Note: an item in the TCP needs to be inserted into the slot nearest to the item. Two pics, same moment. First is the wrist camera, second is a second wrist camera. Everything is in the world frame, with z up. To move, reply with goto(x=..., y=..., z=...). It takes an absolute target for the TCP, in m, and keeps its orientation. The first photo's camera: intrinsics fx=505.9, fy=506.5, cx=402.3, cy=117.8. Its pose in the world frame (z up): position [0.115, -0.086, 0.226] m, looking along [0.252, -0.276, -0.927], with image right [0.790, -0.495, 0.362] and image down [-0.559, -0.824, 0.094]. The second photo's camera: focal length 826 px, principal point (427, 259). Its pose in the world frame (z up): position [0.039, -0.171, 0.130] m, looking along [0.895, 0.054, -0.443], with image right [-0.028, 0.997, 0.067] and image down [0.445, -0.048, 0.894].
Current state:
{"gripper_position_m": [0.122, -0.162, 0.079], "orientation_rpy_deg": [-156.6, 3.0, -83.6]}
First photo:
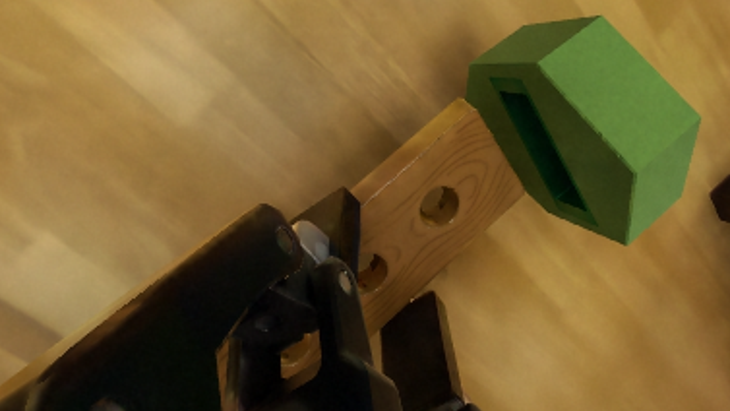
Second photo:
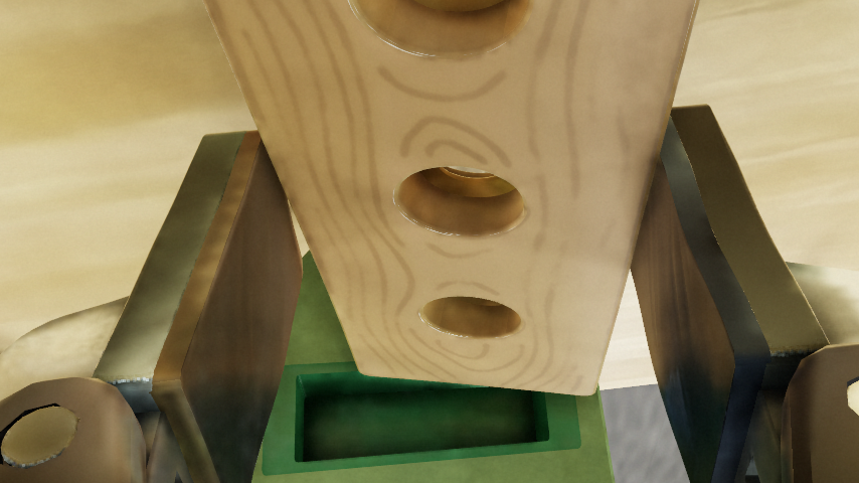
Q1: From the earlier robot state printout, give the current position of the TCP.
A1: [0.122, -0.162, 0.079]
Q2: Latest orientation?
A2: [-156.6, 3.0, -83.6]
